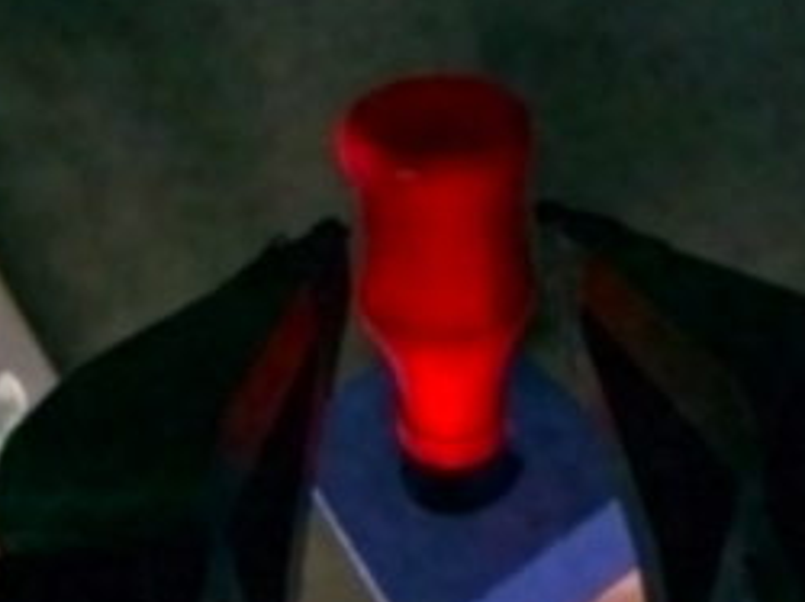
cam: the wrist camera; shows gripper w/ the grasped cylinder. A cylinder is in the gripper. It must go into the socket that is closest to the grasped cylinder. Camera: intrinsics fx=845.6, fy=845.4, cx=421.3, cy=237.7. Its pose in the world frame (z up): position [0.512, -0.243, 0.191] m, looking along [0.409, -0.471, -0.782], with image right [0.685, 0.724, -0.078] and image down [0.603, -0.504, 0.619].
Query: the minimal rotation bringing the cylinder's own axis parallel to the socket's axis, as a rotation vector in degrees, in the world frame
[1, 1, 11]

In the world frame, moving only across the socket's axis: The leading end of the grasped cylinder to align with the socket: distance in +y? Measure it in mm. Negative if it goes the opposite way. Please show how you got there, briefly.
Move right ≈ -0.7 mm, along [0.45, 0.83, -0.32]
Move away from the camera ≈ -1.4 mm, along [-0.15, -0.29, -0.95]
y: -0.7 × 0.83 + -1.4 × -0.29 = -0.2 mm
Answer: -0.2

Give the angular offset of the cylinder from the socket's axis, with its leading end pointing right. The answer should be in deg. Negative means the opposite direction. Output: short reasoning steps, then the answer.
Leading end at (453, 427)
50 mm back along its center line: (442, 239)
If it were straight, that would be at (386, 248)
The difference has a component of 54.8 px right
At about 5.61 px/mm, that's 54.8 / 5.61 = 9.8 mm
Its back end leans asin(9.8 / 50) = 11° that way, so its leading end points left
Answer: -11

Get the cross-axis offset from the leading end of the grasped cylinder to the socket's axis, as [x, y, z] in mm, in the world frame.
[-0.1, -0.2, 1.6]
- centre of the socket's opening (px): (461, 459)
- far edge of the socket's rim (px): (444, 413)
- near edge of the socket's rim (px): (480, 510)
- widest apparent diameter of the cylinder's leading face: 108 px
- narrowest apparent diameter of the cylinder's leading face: 83 px
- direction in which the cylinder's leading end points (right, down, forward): [0.06, 0.80, 0.60]
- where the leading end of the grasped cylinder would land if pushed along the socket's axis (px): (462, 453)
